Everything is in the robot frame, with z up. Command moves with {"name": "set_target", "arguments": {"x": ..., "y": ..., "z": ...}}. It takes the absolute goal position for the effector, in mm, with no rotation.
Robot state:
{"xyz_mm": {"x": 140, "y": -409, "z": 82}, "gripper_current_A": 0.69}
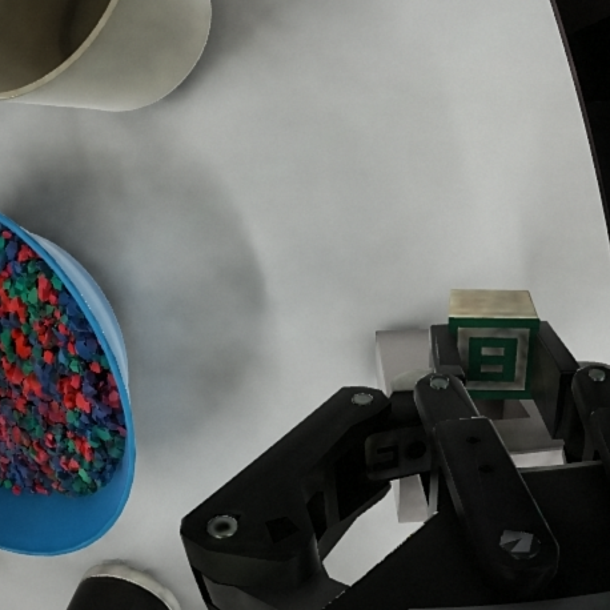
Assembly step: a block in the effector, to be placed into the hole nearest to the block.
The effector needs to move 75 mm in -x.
{"name": "set_target", "arguments": {"x": 65, "y": -409, "z": 82}}
